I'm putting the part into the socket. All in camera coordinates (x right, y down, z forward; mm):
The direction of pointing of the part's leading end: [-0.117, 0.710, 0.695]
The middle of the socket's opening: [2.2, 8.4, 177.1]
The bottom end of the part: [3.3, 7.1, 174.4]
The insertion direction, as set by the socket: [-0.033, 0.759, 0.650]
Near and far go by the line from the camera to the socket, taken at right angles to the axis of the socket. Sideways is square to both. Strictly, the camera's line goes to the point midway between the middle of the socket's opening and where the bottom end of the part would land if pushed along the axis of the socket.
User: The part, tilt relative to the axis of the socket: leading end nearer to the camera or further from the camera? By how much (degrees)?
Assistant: 4 degrees further

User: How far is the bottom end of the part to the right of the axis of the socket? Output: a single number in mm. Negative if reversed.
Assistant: 1.1

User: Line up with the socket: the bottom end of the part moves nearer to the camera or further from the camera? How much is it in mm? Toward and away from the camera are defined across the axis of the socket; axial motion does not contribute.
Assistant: 1.1 mm further

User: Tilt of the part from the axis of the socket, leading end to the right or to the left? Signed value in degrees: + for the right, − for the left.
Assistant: -5
